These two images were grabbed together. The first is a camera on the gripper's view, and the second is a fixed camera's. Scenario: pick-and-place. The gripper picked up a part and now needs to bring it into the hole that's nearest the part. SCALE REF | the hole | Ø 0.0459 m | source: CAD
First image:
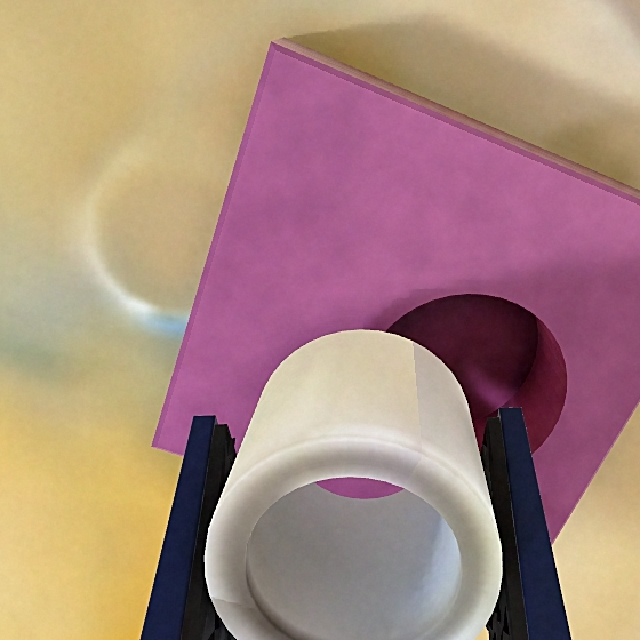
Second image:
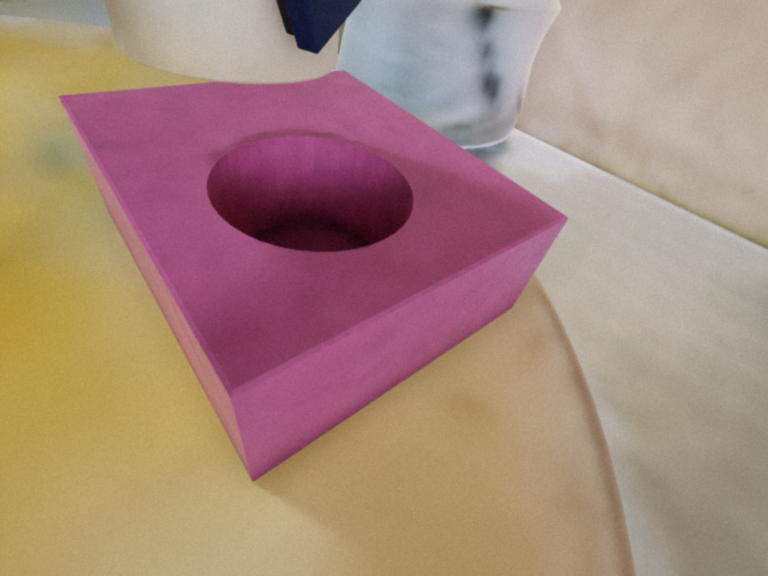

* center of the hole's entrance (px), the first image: (463, 394)
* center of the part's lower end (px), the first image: (363, 431)
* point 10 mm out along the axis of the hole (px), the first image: (470, 414)
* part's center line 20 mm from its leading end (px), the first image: (359, 480)
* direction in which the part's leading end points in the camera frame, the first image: [0.02, -0.43, 0.90]
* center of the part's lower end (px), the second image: (235, 52)
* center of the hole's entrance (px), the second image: (315, 184)
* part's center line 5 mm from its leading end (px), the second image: (232, 24)
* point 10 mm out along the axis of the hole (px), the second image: (317, 143)
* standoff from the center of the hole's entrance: 20 mm
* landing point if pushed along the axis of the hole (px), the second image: (245, 145)
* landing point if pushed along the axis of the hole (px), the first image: (360, 387)
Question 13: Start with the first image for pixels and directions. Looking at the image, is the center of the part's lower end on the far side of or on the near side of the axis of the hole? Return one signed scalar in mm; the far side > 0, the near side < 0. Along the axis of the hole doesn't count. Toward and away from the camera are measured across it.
-6
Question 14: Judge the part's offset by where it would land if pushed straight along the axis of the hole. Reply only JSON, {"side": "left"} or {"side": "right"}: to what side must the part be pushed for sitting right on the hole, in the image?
{"side": "right"}
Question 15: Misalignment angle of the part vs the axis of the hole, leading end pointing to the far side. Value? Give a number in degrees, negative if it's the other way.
4
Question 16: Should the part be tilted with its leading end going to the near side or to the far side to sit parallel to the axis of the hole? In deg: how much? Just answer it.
4° to the near side
